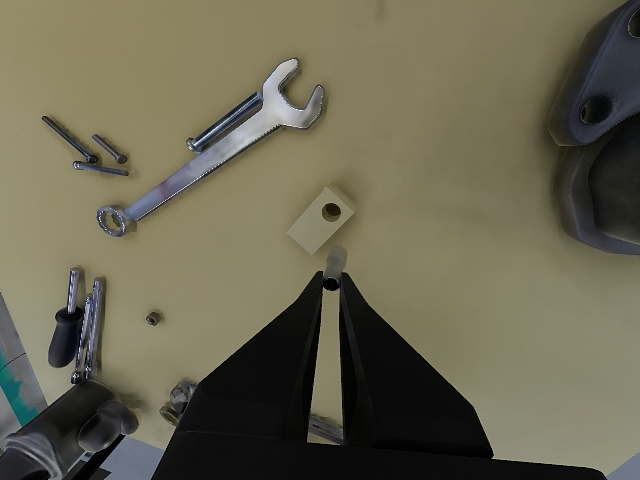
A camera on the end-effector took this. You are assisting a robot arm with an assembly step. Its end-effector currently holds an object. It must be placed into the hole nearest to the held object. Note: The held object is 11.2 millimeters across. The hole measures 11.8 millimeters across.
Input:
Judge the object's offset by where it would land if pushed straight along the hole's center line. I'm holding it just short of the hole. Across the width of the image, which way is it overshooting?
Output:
To the right.
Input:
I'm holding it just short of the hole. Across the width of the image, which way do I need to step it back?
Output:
To the left.
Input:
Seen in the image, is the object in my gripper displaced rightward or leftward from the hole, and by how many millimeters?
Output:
Rightward, 13 mm
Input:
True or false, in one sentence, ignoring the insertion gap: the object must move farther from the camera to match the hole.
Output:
False, it must not move farther from the camera.
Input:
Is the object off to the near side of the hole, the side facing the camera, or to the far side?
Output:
far
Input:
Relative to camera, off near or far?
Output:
Far
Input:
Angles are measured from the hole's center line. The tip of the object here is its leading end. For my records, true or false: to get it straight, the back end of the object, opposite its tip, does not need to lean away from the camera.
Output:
True
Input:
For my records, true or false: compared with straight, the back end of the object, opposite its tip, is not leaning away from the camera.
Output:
False
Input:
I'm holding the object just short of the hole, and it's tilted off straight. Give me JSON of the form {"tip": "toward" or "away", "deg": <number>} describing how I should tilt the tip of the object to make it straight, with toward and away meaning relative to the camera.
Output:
{"tip": "away", "deg": 14}
